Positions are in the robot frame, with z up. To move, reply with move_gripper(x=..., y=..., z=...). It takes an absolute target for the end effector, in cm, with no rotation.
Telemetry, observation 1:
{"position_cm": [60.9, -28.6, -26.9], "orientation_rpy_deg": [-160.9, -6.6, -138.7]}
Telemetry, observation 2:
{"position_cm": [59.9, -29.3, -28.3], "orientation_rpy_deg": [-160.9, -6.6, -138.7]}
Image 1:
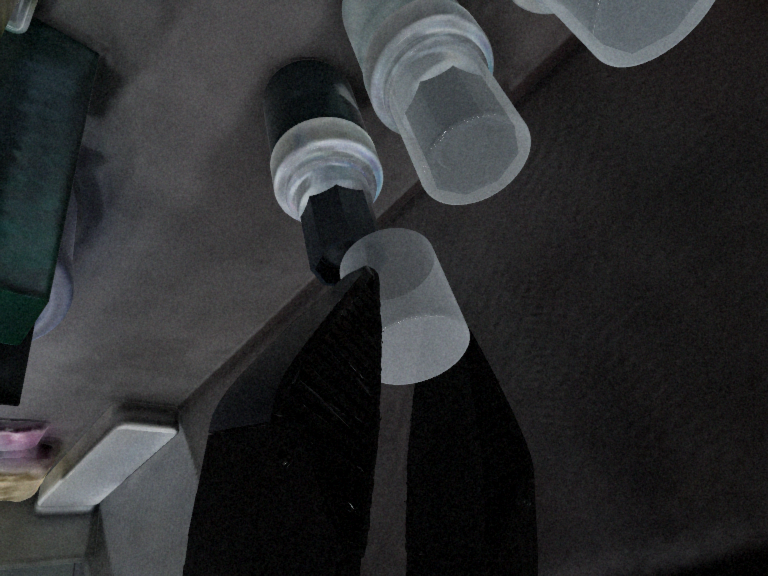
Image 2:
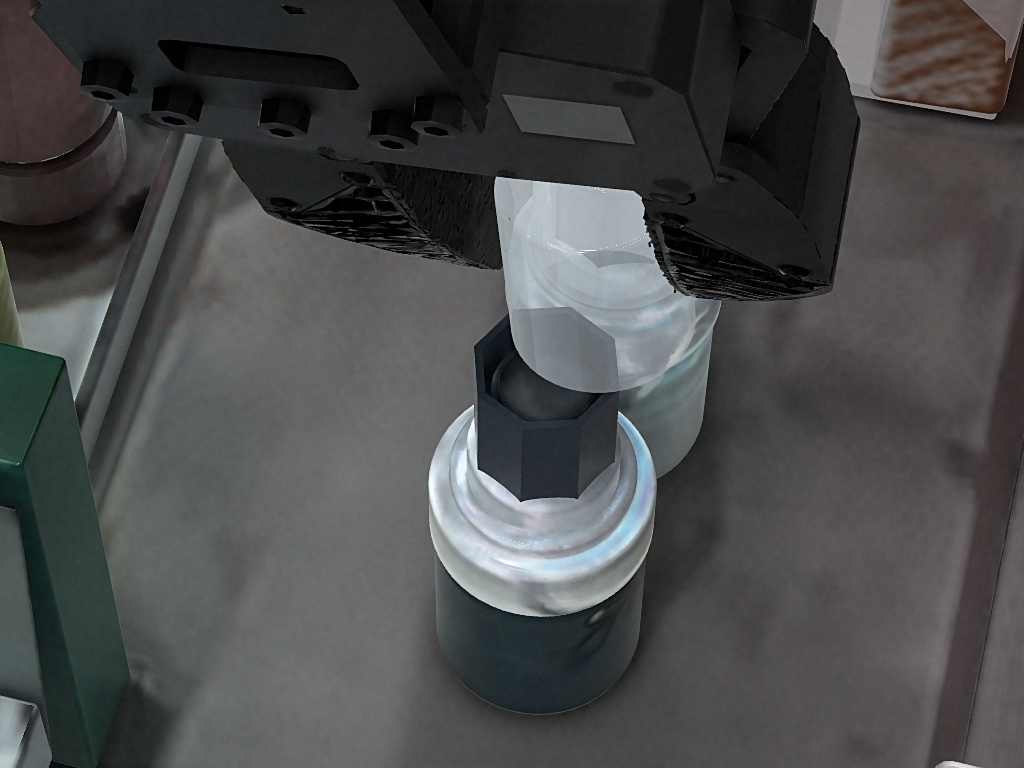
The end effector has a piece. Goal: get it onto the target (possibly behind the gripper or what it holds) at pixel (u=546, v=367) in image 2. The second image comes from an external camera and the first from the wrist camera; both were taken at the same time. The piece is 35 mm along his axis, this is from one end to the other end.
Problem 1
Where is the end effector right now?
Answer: [59.9, -29.3, -28.3]
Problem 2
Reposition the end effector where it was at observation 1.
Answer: move_gripper(x=60.9, y=-28.6, z=-26.9)
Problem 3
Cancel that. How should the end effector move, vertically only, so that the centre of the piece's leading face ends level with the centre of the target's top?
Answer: move_gripper(x=59.9, y=-29.3, z=-28.8)
